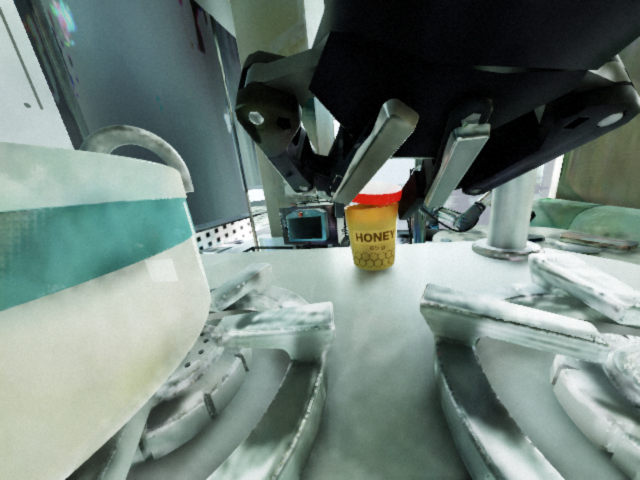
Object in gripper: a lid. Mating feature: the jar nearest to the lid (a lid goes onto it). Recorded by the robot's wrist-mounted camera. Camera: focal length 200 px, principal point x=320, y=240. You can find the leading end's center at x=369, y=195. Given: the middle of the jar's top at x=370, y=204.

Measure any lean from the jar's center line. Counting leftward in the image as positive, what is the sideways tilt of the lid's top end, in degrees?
-8°
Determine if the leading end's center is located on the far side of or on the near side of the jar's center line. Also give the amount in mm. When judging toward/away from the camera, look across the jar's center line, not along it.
Hard to tell from this view: somewhere between 23 mm to the near side and 7 mm to the far side. A closer look or another angle would help.
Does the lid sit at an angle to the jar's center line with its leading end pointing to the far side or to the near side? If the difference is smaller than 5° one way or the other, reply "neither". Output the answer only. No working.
far side
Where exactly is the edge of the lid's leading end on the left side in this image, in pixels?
x=340, y=194
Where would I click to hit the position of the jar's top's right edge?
x=398, y=202
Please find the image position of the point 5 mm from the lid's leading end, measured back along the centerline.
x=370, y=190
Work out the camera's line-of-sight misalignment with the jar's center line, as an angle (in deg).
83
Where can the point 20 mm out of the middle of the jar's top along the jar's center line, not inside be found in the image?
x=368, y=180
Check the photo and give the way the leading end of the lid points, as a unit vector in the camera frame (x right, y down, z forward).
[0.02, 0.89, 0.46]
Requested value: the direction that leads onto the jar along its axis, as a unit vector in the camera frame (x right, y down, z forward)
[0.12, 0.96, 0.26]
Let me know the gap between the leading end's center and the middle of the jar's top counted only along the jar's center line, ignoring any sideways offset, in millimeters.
8
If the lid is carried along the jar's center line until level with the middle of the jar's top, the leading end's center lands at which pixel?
x=370, y=205
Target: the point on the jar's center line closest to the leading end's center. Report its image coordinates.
x=369, y=195
